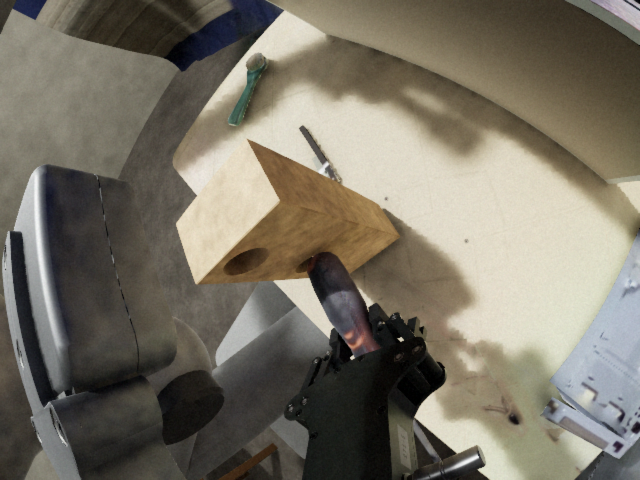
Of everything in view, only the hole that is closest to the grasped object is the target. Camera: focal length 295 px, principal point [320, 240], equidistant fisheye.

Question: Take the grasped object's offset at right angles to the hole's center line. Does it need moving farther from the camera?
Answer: Yes.

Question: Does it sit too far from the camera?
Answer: No.

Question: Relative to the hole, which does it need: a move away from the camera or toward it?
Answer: away

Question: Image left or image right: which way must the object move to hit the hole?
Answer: Image left

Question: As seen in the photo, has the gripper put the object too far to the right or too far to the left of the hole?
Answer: It has put it too far to the right.
